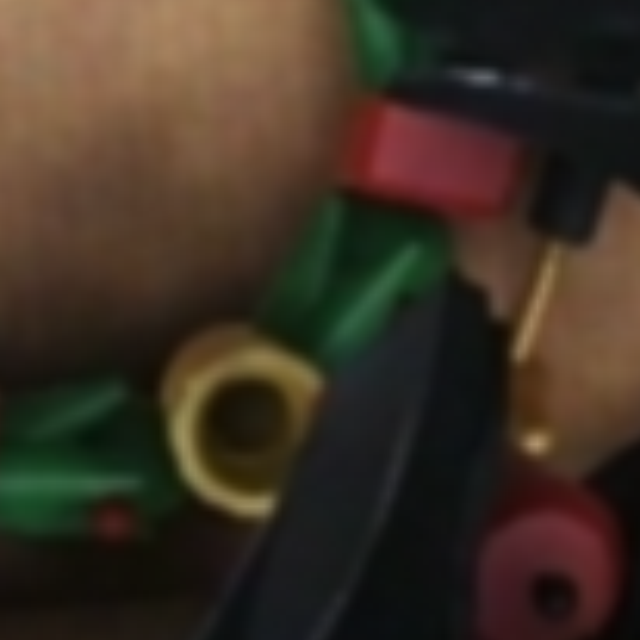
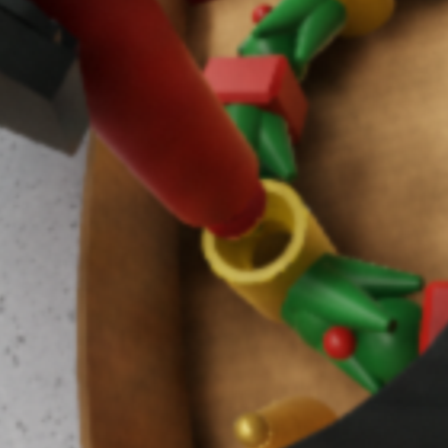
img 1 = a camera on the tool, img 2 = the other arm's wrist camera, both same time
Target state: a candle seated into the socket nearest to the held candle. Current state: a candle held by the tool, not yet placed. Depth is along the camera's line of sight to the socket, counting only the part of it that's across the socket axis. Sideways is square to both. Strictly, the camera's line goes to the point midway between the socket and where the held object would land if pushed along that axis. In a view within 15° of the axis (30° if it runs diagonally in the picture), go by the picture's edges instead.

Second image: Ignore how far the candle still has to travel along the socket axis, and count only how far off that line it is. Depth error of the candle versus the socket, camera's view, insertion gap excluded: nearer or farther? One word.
nearer
